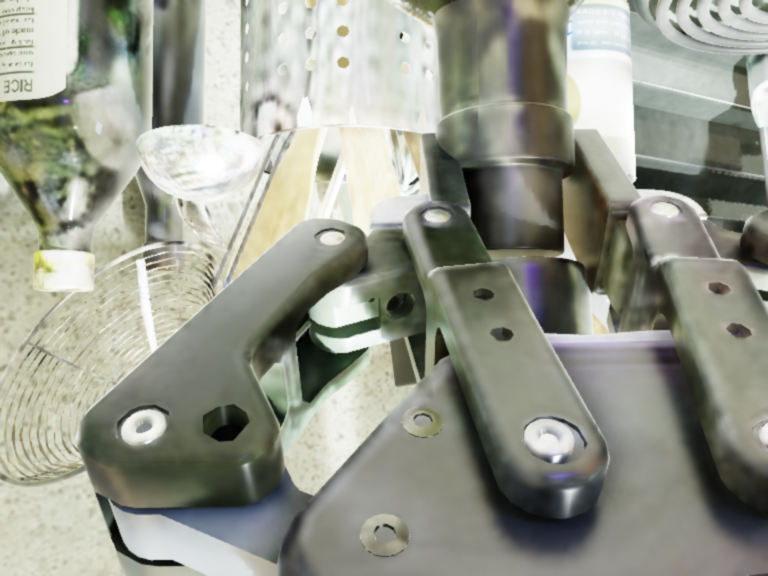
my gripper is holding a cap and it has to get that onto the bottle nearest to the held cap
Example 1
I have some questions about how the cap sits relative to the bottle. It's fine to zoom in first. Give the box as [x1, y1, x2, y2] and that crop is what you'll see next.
[400, 140, 620, 360]
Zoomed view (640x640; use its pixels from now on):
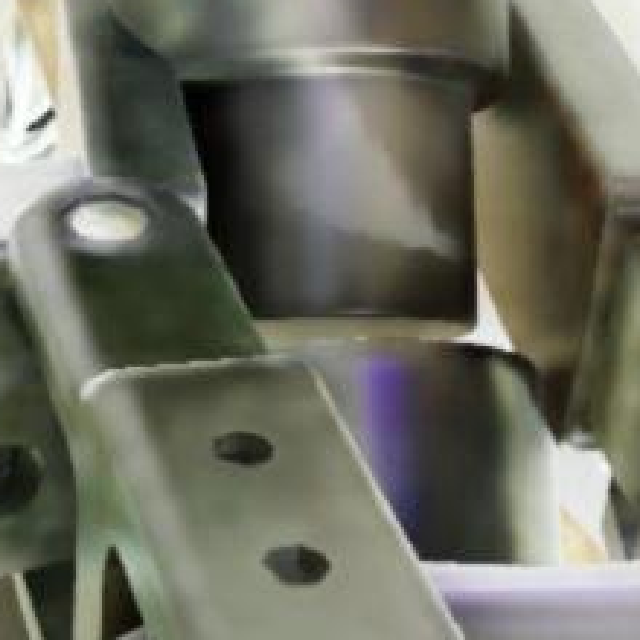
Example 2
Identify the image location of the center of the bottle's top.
(310, 337)
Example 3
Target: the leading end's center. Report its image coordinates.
(339, 383)
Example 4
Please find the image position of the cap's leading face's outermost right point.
(544, 371)
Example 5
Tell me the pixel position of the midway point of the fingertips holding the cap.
(302, 80)
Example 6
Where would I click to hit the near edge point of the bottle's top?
(309, 316)
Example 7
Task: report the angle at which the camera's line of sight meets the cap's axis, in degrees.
78
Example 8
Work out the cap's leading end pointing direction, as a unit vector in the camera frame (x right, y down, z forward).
[-0.02, -0.98, 0.20]
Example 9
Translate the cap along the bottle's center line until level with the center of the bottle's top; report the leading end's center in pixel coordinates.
(338, 336)
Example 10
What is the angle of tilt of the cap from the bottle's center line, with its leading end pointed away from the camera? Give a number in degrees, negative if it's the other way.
7
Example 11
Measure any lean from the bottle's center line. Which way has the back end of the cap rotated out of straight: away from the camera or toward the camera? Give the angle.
Toward the camera, 7°
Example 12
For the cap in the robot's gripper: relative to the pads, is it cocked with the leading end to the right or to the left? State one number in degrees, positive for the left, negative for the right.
0
